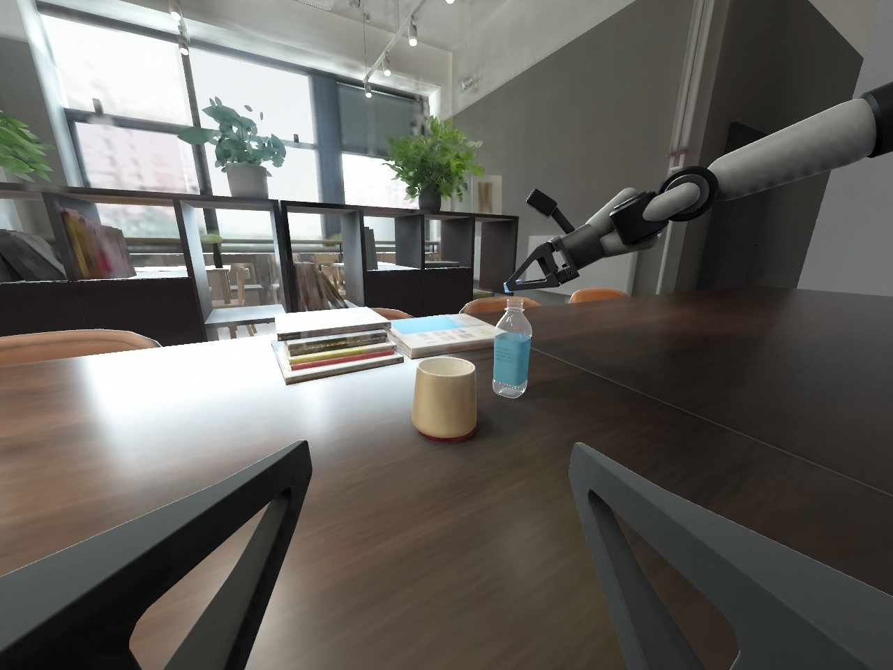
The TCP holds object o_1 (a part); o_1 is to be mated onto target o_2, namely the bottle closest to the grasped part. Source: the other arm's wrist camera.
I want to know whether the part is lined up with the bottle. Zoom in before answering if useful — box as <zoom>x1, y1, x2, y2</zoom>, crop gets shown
<zoom>460, 240, 560, 340</zoom>
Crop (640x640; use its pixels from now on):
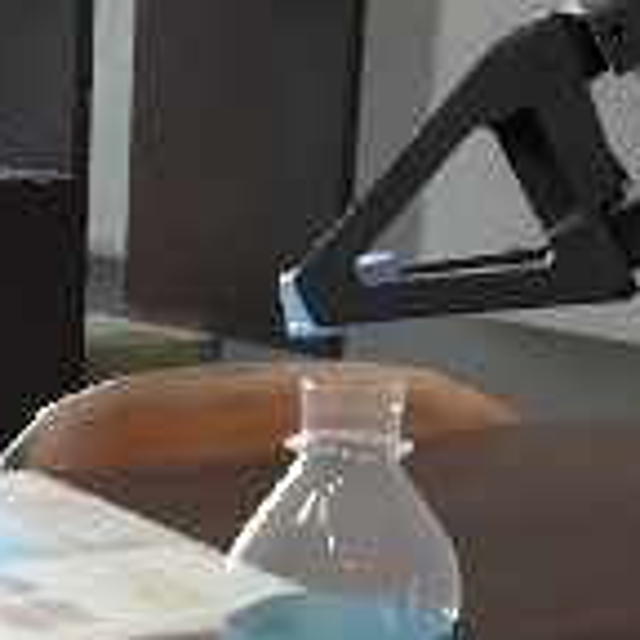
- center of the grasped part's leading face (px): (348, 324)
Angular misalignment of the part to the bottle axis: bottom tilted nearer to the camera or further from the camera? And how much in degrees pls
1° nearer
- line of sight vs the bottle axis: 81°
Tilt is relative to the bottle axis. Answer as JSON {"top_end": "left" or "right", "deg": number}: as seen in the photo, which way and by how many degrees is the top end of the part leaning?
{"top_end": "left", "deg": 13}
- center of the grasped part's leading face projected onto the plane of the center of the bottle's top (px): (345, 377)
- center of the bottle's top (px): (353, 381)
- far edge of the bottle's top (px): (353, 373)
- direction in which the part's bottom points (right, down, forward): [0.21, 0.96, 0.20]
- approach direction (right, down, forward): [-0.01, 0.96, 0.27]
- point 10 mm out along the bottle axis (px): (355, 342)
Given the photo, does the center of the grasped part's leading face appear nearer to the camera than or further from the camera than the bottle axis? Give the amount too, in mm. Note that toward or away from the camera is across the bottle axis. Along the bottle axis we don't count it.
Hard to tell from this view: probably between 3.0 mm nearer and 27.0 mm further. I'd look again from closer, or from another side.
